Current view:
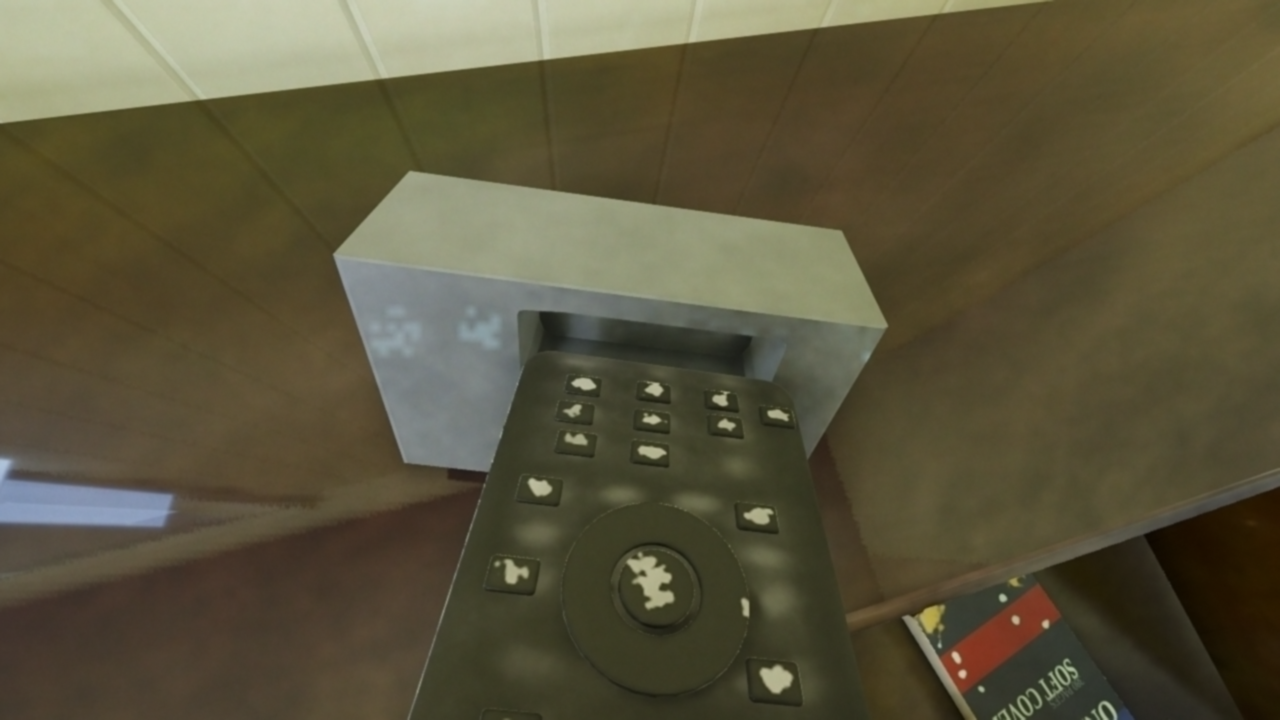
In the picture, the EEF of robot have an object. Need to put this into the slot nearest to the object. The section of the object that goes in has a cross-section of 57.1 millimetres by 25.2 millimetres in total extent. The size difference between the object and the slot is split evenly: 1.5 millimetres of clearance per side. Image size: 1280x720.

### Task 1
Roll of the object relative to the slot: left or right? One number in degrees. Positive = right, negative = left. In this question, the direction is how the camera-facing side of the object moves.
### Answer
0.9
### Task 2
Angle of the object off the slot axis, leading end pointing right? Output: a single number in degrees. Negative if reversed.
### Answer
0.1
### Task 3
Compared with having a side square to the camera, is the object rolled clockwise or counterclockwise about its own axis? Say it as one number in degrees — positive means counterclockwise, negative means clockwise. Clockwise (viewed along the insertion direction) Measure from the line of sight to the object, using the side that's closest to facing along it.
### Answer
-7.4
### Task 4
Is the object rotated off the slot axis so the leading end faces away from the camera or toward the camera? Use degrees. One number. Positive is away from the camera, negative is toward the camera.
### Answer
1.2
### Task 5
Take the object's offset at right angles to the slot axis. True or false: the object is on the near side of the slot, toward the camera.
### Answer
False
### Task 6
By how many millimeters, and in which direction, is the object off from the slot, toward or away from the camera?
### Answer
2.4 mm away from the camera
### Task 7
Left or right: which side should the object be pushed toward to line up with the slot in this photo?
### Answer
left
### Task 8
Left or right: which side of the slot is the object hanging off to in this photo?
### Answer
right
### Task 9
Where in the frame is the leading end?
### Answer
[653, 399]
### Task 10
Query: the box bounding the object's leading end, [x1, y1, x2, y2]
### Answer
[537, 346, 781, 445]
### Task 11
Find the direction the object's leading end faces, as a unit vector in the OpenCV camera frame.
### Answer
[0.05, -0.67, 0.74]
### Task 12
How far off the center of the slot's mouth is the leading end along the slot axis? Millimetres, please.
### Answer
7.4 mm
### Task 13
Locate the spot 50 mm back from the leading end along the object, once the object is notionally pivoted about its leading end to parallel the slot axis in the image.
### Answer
[644, 635]
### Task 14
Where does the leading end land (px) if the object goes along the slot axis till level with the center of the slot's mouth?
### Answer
[654, 376]
